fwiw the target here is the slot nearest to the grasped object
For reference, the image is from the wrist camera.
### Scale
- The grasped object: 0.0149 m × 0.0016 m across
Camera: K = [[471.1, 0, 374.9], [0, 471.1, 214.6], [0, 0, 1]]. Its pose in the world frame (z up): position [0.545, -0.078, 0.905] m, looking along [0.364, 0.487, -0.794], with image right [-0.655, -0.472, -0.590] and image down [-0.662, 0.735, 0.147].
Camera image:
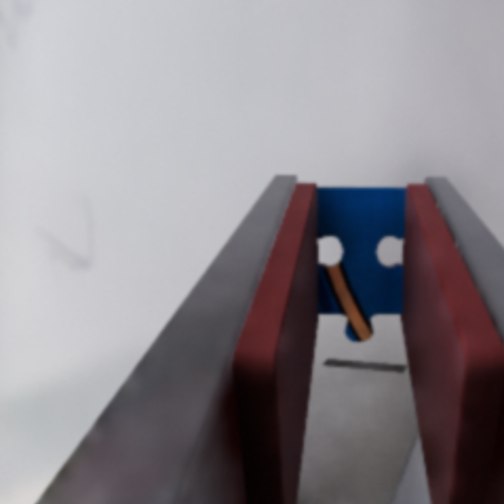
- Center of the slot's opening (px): (364, 365)
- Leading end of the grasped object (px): (358, 340)
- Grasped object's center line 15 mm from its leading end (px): (359, 249)
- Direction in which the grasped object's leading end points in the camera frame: [-0.01, 0.99, 0.12]
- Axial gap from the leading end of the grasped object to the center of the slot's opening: 9.8 mm
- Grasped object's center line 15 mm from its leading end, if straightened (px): (352, 249)

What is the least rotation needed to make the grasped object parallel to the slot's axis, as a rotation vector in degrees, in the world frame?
[-2, -2, 3]

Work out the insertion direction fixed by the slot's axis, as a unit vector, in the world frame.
[-0.65, 0.76, 0.00]

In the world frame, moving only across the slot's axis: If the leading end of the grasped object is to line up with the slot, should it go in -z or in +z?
-z

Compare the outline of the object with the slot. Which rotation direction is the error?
Counterclockwise

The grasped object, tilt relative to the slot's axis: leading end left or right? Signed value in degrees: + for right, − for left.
-4

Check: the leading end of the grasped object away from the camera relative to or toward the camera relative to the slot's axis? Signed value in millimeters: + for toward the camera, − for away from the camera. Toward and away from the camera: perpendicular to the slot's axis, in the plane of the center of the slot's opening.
+11.4

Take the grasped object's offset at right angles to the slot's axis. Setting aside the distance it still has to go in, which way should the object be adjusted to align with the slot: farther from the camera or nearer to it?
Farther

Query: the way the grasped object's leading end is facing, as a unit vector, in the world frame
[-0.60, 0.80, 0.06]
